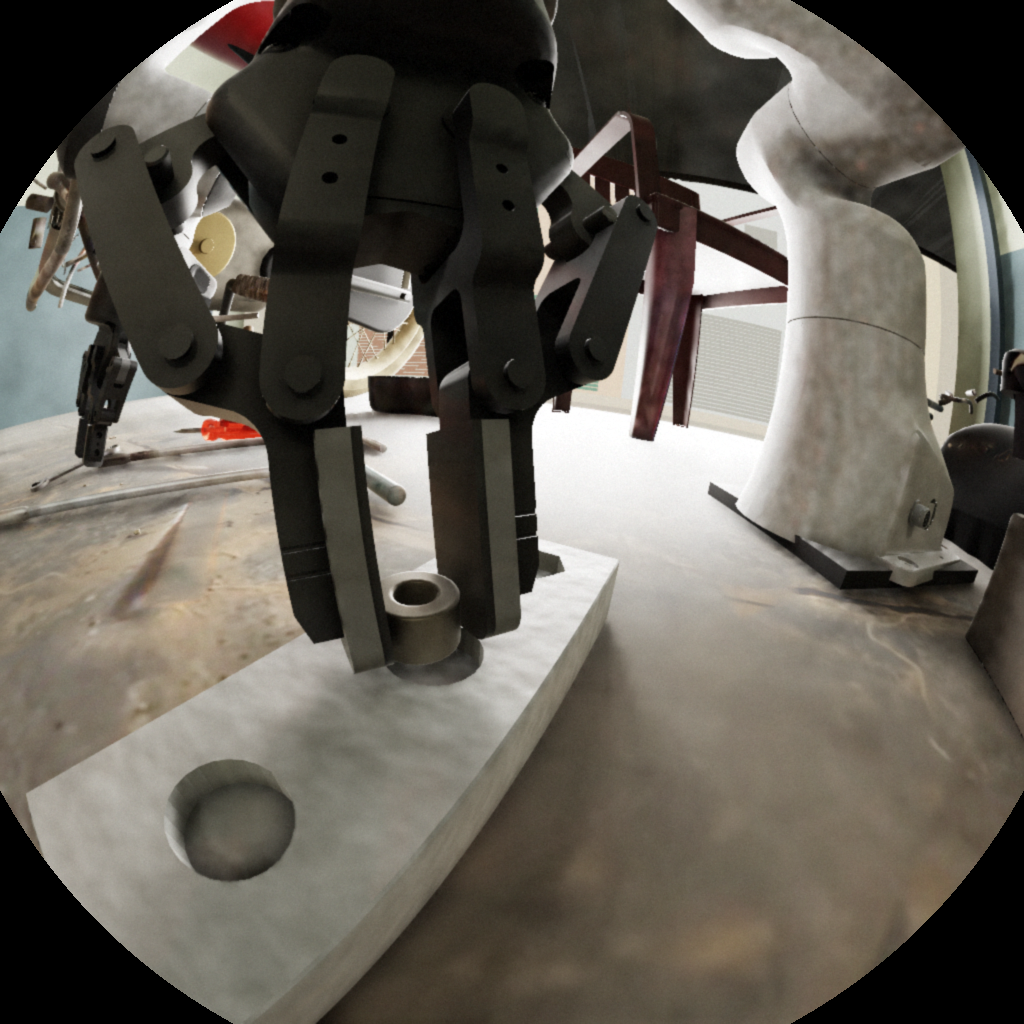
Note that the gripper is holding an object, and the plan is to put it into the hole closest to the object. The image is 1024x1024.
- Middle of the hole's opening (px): (432, 650)
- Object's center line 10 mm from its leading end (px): (414, 595)
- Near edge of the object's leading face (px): (418, 666)
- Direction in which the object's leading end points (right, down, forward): [-0.07, 0.93, 0.35]
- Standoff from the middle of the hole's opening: 3 mm
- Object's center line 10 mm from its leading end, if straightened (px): (416, 594)
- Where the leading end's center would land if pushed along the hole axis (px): (418, 649)
